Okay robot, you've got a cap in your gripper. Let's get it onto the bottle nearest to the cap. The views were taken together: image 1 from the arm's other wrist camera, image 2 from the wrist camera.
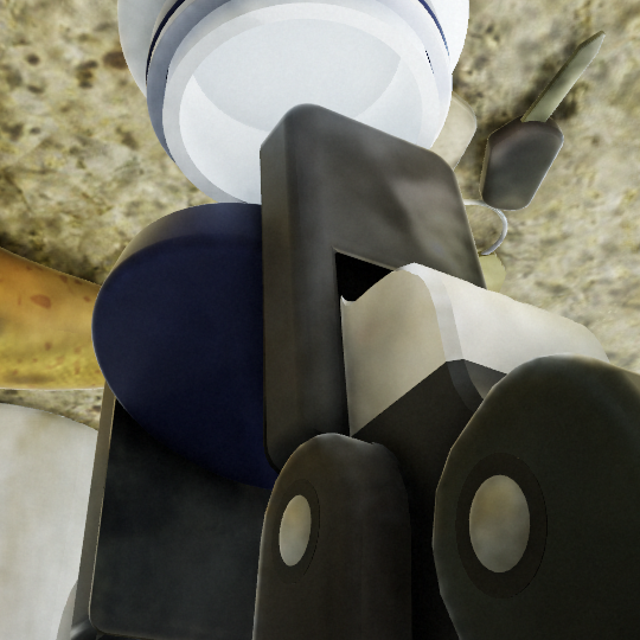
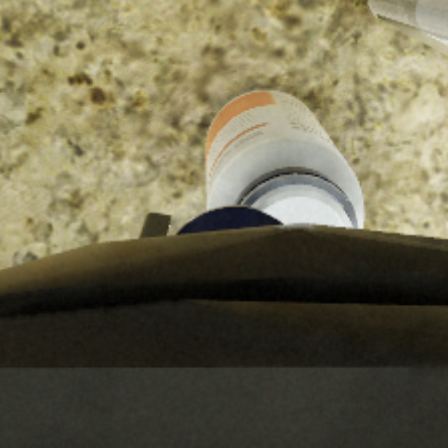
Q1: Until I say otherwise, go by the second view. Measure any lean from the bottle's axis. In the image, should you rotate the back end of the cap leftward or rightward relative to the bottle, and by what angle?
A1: Leftward, 4°

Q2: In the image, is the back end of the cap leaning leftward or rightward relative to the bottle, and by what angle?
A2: Rightward, 4°

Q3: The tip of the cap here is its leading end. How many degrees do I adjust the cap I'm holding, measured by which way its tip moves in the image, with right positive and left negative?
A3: 4°

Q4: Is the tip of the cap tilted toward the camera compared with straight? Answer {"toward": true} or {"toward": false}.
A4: {"toward": false}

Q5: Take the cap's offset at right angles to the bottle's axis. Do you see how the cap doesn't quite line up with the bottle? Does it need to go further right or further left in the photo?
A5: It needs to go further right.

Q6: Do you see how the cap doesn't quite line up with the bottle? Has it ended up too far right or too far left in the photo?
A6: It's ended up too far left.

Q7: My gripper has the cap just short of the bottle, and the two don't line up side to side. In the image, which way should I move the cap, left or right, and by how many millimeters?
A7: Right, 19 mm
